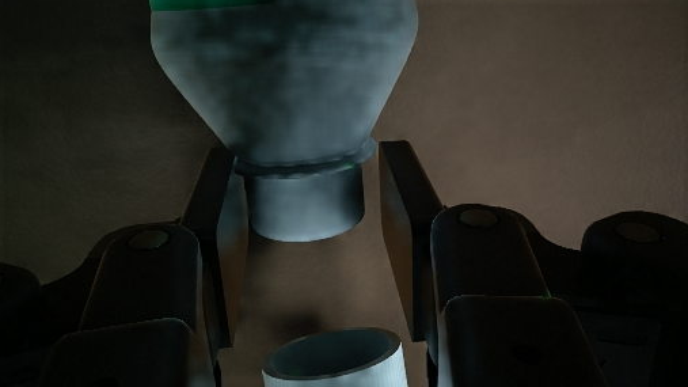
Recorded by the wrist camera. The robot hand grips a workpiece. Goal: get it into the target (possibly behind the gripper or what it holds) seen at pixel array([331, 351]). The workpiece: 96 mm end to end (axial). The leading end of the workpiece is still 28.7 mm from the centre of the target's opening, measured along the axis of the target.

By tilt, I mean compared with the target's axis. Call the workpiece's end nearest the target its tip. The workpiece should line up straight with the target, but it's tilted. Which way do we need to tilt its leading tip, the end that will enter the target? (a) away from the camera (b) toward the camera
b
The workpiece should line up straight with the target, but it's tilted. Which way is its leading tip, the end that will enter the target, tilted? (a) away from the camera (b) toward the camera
a
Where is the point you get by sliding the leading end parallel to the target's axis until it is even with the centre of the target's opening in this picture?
(331, 350)
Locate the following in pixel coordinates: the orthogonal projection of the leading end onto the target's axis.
(308, 218)
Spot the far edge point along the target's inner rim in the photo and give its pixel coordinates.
(328, 333)
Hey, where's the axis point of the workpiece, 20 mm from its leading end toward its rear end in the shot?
(297, 124)
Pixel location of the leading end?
(308, 217)
